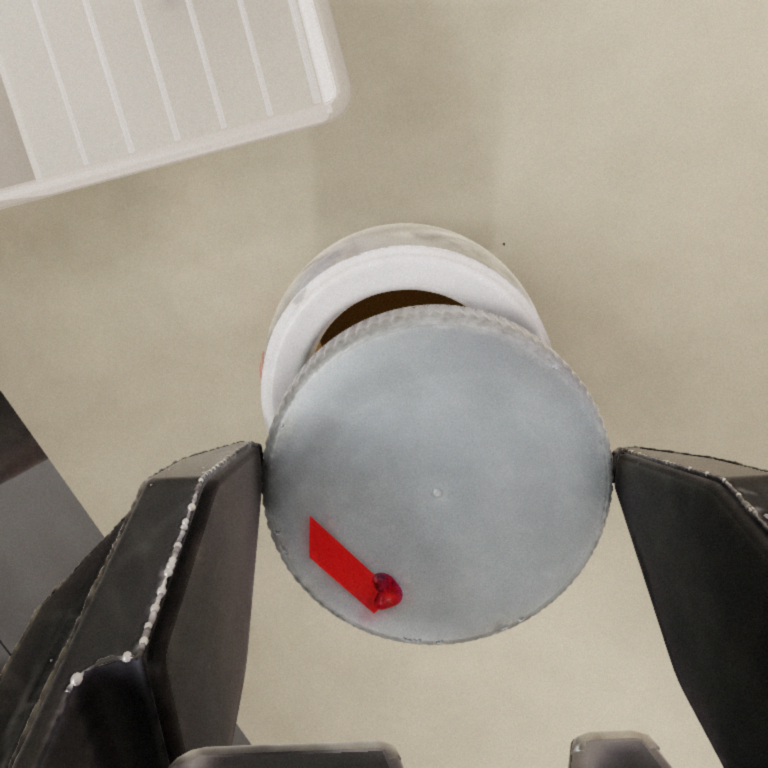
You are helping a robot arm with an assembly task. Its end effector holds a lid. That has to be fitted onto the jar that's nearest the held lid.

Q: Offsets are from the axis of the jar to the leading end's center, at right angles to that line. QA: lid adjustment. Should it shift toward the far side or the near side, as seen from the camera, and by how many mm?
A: Near side, 11 mm
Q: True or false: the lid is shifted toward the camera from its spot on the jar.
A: False
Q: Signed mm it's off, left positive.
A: -2 mm
